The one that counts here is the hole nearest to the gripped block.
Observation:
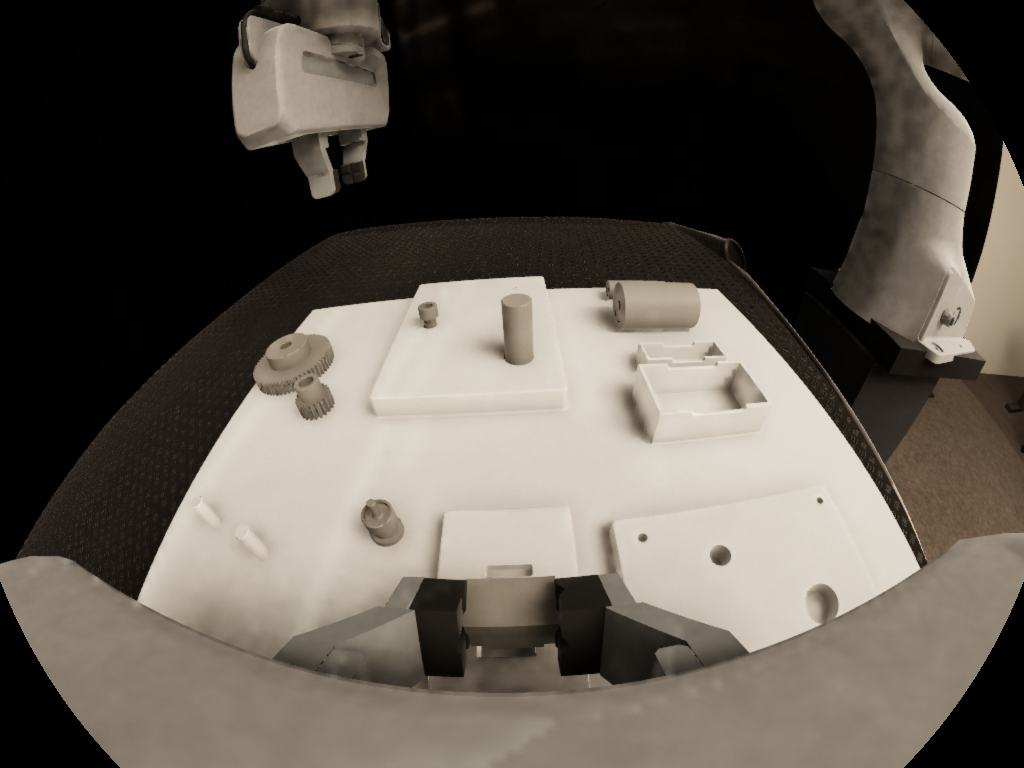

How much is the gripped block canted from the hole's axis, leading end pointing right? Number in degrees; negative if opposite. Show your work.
Leading end at [513, 635]
20 mm back along its center line: [511, 610]
If it were straight, that would be at [508, 616]
The difference has a component of 2.5 px right
At about 4.29 px/mm, that's 2.5 / 4.29 = 0.6 mm
Its upper end leans asin(0.6 / 20) = 2° that way, so its leading end points left
Answer: -2
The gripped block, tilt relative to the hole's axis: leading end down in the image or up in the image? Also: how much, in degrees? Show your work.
Leading end at [513, 635]
20 mm back along its center line: [511, 610]
If it were straight, that would be at [508, 616]
The difference has a component of 5.7 px up in the image
At about 3.86 px/mm, that's 5.7 / 3.86 = 1.5 mm
Its upper end leans asin(1.5 / 20) = 4° that way, so its leading end points down in the image
Answer: down, 4°
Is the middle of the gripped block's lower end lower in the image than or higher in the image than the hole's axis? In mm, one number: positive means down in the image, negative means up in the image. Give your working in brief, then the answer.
Leading end at [513, 635], hole at [506, 642]
Gap along the axis ≈ 16.9 mm
Pushed straight in, it lands at [515, 646]
Its miss has a component of 3.9 px down in the image
Scale that way ≈ 2.86 px/mm
Offset = 3.9 / 2.86 = 1.4 mm
Answer: 1.4
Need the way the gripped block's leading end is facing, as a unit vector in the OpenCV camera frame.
[0.02, 0.83, 0.56]
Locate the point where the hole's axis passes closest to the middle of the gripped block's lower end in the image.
[502, 630]
